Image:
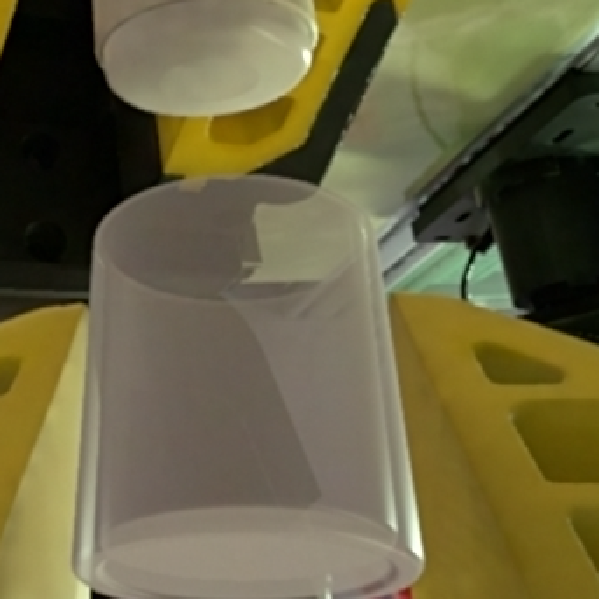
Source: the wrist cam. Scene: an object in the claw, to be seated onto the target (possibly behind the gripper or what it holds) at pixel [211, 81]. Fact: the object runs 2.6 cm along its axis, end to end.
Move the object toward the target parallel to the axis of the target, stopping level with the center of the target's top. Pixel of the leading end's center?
[214, 83]
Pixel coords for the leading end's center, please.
[234, 244]
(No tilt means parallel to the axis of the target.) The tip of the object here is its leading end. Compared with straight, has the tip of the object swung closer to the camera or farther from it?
farther
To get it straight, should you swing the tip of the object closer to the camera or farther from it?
closer
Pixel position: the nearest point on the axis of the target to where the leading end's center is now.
[231, 243]
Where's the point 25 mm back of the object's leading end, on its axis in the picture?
[245, 558]
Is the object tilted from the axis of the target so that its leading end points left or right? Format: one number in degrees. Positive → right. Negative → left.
5
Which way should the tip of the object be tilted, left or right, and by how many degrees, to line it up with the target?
Left, 5 degrees
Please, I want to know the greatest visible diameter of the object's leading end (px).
281 px
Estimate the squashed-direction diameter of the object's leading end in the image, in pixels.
131 px
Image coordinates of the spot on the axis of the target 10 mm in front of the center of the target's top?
[223, 177]
